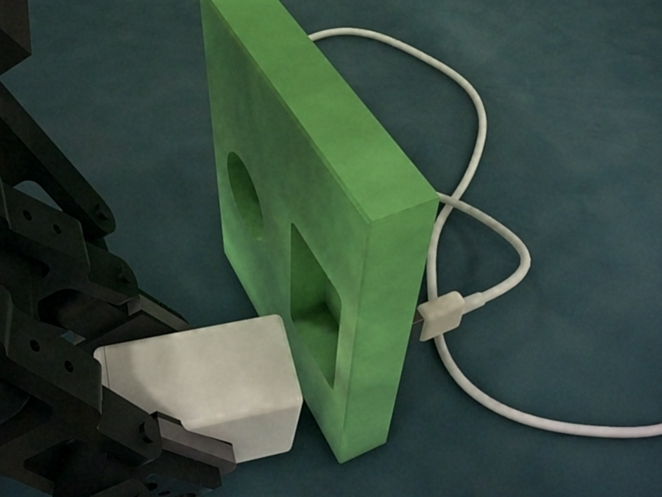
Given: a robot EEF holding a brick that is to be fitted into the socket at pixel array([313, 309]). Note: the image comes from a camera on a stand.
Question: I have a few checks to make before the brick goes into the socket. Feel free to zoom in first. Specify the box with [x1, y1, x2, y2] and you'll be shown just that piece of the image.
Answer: [80, 117, 460, 497]
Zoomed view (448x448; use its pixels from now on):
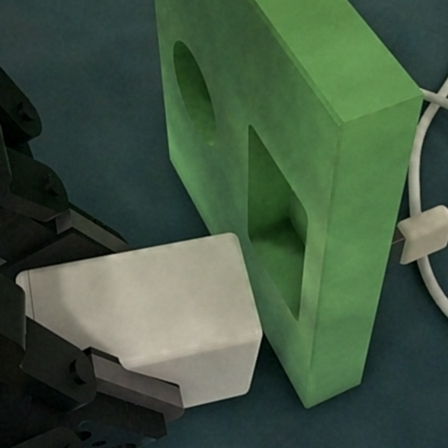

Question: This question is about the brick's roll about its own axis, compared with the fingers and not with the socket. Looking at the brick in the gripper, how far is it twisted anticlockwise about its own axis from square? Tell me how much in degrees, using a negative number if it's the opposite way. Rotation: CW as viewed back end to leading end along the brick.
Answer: -5

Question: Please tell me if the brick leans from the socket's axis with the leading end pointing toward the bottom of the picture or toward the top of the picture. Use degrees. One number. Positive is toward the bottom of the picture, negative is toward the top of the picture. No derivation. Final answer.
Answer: +11

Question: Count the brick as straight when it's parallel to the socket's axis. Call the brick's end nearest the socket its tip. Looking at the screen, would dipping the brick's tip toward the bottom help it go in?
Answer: No

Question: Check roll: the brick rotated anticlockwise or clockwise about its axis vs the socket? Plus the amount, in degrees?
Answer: clockwise, 9 degrees

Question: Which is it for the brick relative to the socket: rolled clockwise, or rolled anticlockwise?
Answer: clockwise

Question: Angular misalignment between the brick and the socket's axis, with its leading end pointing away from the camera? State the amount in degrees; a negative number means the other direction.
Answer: -4

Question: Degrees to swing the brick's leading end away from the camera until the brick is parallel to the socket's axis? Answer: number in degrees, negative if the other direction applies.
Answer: +4

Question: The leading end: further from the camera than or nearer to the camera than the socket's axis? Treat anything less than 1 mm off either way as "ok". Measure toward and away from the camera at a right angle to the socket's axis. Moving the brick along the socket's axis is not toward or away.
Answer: further

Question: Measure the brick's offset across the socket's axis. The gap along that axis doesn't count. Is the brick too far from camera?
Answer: Yes

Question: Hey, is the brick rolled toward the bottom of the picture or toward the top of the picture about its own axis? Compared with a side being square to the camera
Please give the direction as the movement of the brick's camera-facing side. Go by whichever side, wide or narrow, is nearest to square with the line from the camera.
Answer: up

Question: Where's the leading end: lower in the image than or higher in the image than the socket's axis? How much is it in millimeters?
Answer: lower, 16.8 mm

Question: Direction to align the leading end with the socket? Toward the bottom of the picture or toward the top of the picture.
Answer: up

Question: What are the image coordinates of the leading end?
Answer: (244, 315)

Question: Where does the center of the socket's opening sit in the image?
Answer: (274, 226)

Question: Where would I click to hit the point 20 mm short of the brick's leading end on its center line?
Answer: (163, 332)

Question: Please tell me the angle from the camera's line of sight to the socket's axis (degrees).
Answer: 74 degrees

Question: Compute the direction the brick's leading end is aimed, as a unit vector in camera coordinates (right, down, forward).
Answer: [0.96, -0.16, 0.23]

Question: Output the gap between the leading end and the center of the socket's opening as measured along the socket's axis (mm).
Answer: 10.2 mm

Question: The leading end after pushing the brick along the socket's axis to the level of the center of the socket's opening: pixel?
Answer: (281, 300)

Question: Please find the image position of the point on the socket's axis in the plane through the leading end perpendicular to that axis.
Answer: (234, 242)
